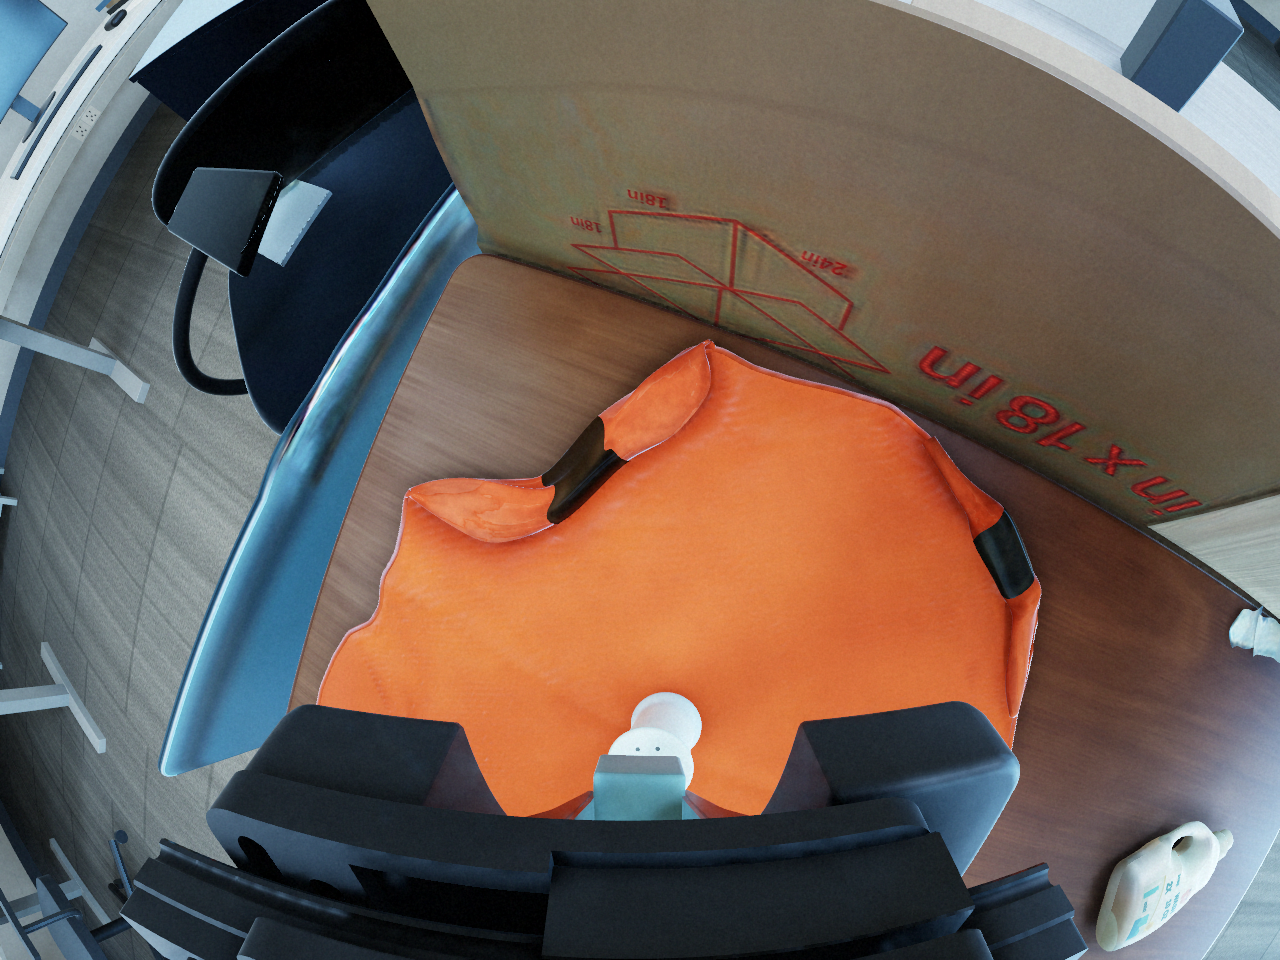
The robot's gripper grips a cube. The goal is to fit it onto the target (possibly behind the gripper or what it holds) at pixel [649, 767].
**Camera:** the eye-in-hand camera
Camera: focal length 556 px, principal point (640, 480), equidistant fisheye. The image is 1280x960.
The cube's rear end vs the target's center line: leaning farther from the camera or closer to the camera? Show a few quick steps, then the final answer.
Leading end at (638, 790)
20 mm back along its center line: (638, 811)
If it were straight, that would be at (626, 819)
The difference has a component of 11.2 px closer to the camera
At about 3.14 px/mm, that's 11.2 / 3.14 = 3.6 mm
Its rear end leans asin(3.6 / 20) = 10° that way, so its leading end points farther from the camera
Answer: Closer
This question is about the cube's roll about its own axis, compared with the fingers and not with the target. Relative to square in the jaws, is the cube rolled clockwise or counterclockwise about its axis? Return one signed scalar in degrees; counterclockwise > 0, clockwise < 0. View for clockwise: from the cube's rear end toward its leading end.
-2
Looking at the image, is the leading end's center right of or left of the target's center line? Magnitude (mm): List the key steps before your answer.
Leading end at (638, 790), target at (649, 767)
Gap along the axis ≈ 20.2 mm
Pushed straight on, it lands at (648, 766)
Its miss has a component of 1.1 px left
Scale that way ≈ 2.99 px/mm
Offset = 1.1 / 2.99 = 0.4 mm
Answer: 0.4 mm left
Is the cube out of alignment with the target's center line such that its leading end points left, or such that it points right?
Left
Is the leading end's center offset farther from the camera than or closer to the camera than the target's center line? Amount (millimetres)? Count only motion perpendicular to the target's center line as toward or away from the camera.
0.3 mm closer
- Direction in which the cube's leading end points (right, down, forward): [0.00, 0.26, 0.97]
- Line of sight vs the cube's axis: 17 degrees
